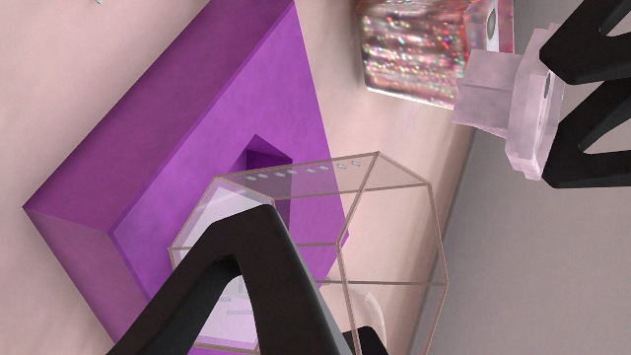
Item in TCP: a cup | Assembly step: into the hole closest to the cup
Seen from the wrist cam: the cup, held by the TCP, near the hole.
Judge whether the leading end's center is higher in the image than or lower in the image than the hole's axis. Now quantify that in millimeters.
Lower, 12.1 mm
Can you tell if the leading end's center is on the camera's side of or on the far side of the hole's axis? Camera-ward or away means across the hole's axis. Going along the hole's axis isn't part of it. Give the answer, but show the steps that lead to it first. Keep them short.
Leading end at (233, 266), hole at (252, 220)
Gap along the axis ≈ 7.1 mm
Pushed straight in, it lands at (208, 259)
Its miss has a component of 31.6 px towards the camera
Scale that way ≈ 2.05 px/mm
Offset = 31.6 / 2.05 = 15.4 mm
So: Camera's side
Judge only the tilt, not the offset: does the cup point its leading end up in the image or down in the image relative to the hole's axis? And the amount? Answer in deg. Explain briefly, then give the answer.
Leading end at (233, 266)
30 mm back along its center line: (343, 267)
If it were straight, that would be at (350, 301)
The difference has a component of 31.7 px up in the image
At about 4.73 px/mm, that's 31.7 / 4.73 = 6.7 mm
Its rear end leans asin(6.7 / 30) = 13° that way, so its leading end points down in the image
So: Down, 13 degrees
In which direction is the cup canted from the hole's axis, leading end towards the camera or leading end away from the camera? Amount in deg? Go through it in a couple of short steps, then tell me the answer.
If it were straight, the cup would be seen about 61° from end-on
It's seen about 50° from end-on
Its rear end leans 61 - 50 = 11° towards the camera, so its leading end points away from the camera
So: Away, 11 degrees
